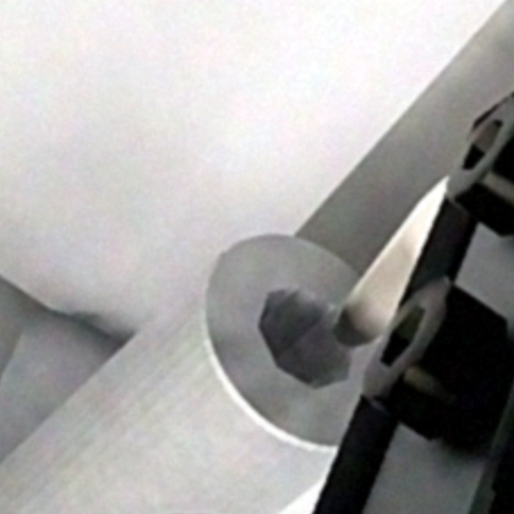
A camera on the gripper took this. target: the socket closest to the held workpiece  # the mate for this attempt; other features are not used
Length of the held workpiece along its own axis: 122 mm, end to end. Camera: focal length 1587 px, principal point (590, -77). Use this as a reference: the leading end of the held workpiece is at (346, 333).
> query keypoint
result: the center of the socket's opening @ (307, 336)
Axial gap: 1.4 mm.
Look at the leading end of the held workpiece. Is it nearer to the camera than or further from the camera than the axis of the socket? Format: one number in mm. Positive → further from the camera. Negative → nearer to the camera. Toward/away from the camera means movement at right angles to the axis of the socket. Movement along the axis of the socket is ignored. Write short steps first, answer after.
Leading end at (346, 333), socket at (307, 336)
Gap along the axis ≈ 1.4 mm
Pushed straight in, it lands at (336, 342)
Its miss has a component of 18.4 px further from the camera
Scale that way ≈ 8.53 px/mm
Offset = 18.4 / 8.53 = 2.2 mm
Answer: 2.2

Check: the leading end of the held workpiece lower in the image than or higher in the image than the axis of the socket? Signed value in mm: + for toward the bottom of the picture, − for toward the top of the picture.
2.0

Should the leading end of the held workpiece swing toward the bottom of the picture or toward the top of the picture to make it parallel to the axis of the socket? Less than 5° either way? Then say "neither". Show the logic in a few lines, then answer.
Leading end at (346, 333)
10 mm back along its center line: (417, 270)
If it were straight, that would be at (419, 271)
The difference has a component of 1.9 px toward the top of the picture
At about 12.45 px/mm, that's 1.9 / 12.45 = 0.2 mm
Its tail end leans asin(0.2 / 10) = 1° that way, so its leading end points toward the bottom of the picture
Answer: neither
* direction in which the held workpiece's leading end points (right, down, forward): [-0.64, 0.63, 0.44]
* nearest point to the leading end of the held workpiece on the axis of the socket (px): (317, 327)
